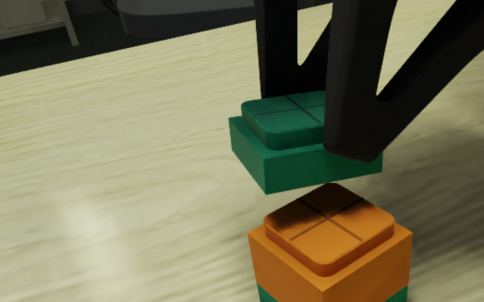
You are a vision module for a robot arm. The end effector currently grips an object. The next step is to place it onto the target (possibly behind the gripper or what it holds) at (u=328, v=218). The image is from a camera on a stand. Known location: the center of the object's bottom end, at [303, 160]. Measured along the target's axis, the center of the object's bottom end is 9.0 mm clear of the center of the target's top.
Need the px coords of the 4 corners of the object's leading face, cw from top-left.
[231, 150], [332, 133], [382, 172], [265, 195]
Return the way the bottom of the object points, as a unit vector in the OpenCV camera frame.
[0.02, 0.83, 0.56]
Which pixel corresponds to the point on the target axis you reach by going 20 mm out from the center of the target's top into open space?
[324, 151]
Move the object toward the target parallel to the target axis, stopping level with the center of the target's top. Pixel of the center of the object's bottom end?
[305, 188]
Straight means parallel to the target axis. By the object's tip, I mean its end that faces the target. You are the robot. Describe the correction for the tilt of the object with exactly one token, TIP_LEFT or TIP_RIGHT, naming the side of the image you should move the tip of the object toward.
TIP_RIGHT
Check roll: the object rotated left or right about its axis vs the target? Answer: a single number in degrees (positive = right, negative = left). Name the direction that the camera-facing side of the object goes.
-17.7
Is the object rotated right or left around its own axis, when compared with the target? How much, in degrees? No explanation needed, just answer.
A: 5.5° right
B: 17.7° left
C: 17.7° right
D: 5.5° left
B
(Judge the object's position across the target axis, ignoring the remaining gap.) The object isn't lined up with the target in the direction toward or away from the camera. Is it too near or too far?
Too far
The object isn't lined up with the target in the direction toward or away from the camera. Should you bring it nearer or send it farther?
Nearer
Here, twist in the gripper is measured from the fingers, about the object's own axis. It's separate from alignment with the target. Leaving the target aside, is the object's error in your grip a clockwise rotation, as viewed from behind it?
Yes
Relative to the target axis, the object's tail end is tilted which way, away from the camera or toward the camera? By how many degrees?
Away, 8.5°
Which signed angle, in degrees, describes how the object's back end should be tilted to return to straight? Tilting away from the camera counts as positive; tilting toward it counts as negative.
-8.5°
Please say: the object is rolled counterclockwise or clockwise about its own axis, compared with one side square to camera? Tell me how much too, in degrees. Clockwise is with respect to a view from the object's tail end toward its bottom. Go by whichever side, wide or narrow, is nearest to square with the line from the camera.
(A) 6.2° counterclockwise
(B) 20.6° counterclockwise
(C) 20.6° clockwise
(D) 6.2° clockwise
B
